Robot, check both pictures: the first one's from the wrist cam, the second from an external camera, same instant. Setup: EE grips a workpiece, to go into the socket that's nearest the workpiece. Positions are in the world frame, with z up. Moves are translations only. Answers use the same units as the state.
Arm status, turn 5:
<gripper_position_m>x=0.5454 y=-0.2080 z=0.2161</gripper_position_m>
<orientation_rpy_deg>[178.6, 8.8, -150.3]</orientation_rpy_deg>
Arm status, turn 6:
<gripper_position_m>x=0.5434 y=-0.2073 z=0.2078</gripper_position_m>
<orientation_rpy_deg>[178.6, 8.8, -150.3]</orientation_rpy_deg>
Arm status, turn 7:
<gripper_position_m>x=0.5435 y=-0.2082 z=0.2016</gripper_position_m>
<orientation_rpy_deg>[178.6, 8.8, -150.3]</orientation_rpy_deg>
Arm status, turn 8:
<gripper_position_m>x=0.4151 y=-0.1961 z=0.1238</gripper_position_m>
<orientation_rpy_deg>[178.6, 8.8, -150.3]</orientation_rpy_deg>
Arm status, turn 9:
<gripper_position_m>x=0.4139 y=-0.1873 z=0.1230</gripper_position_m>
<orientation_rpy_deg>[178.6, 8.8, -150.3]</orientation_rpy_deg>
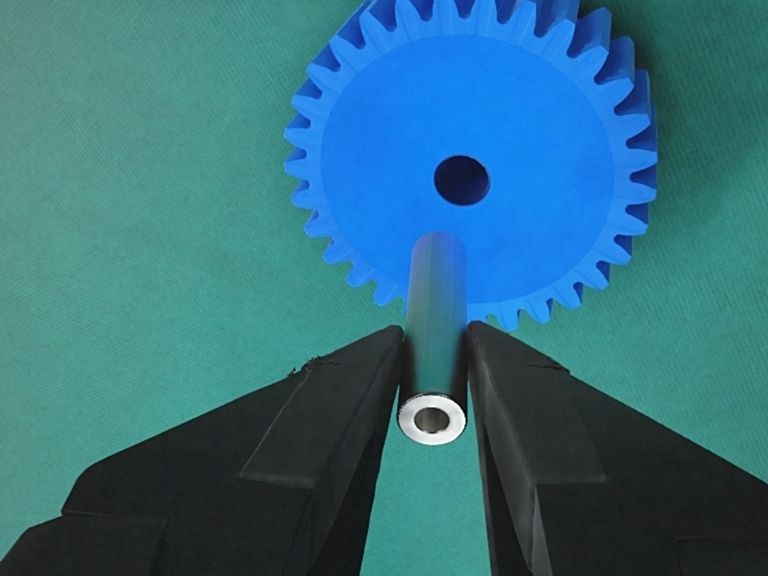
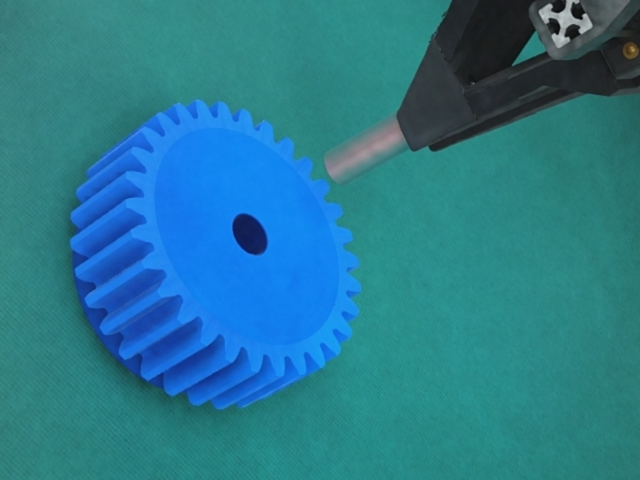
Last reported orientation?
[178.6, 8.8, -150.3]

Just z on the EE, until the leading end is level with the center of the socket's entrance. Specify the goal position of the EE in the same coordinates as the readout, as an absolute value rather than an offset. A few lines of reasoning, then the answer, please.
Now at x=0.4139 y=-0.1873 z=0.1230
Move by x=0.0000 y=0.0000 z=-0.0419
x: 0.4139 + 0.0000 = 0.4139
y: -0.1873 + 0.0000 = -0.1873
z: 0.1230 - 0.0419 = 0.0811
Answer: x=0.4139 y=-0.1873 z=0.0811

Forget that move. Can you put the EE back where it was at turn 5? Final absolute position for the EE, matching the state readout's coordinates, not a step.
x=0.5454 y=-0.2080 z=0.2161
